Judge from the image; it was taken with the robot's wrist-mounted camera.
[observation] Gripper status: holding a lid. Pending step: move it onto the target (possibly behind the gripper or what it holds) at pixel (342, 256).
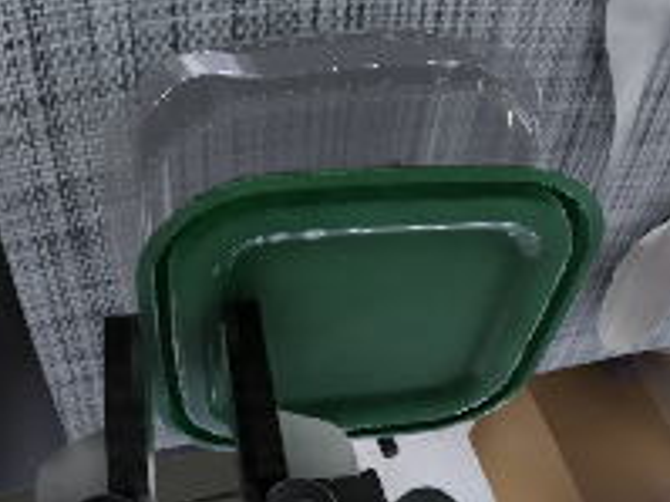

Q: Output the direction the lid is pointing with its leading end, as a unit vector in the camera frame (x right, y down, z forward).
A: [-0.13, -0.83, 0.55]
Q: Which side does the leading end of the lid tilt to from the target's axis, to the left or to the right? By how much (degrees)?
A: right, 7°
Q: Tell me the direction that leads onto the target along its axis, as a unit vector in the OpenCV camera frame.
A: [-0.25, -0.79, 0.57]
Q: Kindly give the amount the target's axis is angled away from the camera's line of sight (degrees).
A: 50°
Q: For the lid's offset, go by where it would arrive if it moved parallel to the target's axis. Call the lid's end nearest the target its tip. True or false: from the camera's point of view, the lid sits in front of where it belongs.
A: False
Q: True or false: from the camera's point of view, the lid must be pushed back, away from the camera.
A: False
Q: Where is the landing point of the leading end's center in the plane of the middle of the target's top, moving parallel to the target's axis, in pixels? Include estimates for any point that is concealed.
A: (345, 277)
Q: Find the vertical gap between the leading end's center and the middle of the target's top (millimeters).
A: 11.7 mm
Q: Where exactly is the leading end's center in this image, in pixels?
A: (362, 317)
